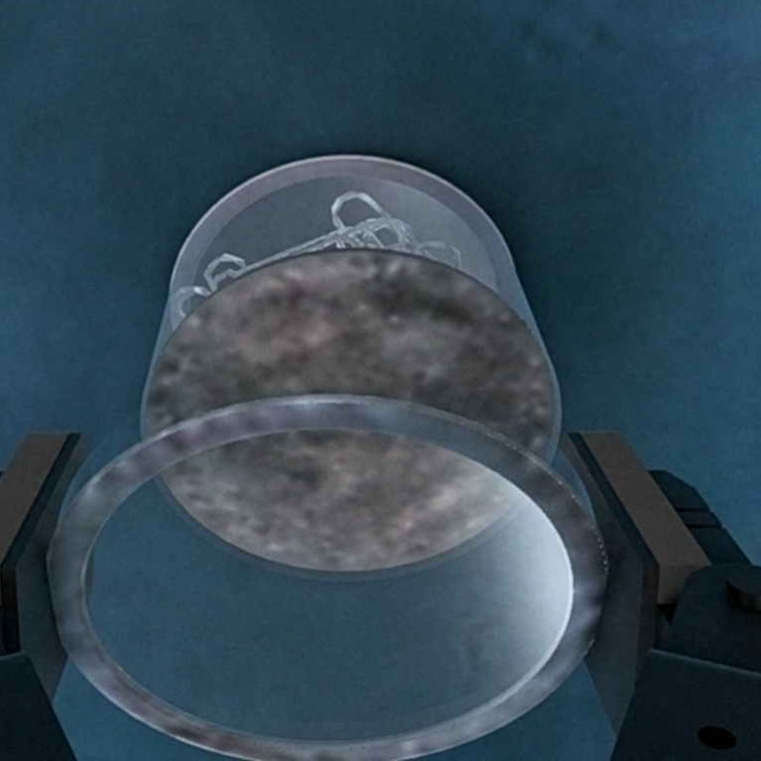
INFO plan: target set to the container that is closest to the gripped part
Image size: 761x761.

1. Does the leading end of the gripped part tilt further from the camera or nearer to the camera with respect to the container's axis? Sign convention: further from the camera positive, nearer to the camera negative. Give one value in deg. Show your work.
Leading end at (326, 564)
10 mm back along its center line: (326, 638)
If it were straight, that would be at (328, 634)
The difference has a component of 4.5 px further from the camera
At about 6.54 px/mm, that's 4.5 / 6.54 = 0.7 mm
Its rear end leans asin(0.7 / 10) = 4° that way, so its leading end points nearer to the camera
Final answer: -4
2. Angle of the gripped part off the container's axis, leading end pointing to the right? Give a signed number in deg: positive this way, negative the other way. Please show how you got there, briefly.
Leading end at (326, 564)
10 mm back along its center line: (326, 638)
If it were straight, that would be at (328, 634)
The difference has a component of 1.9 px to the left
At about 9.48 px/mm, that's 1.9 / 9.48 = 0.2 mm
Its rear end leans asin(0.2 / 10) = 1° that way, so its leading end points to the right
Final answer: 1
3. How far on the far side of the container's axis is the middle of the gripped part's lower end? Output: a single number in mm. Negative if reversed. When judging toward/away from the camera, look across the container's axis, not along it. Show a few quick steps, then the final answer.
Leading end at (326, 564), container at (350, 425)
Gap along the axis ≈ 34.1 mm
Pushed straight on, it lands at (321, 378)
Its miss has a component of 47.5 px nearer to the camera
Scale that way ≈ 5.72 px/mm
Offset = 47.5 / 5.72 = 8.3 mm
Final answer: -8.3
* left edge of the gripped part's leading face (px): (60, 571)
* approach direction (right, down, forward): [-0.02, -0.52, 0.85]
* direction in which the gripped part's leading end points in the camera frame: [0.00, -0.58, 0.81]
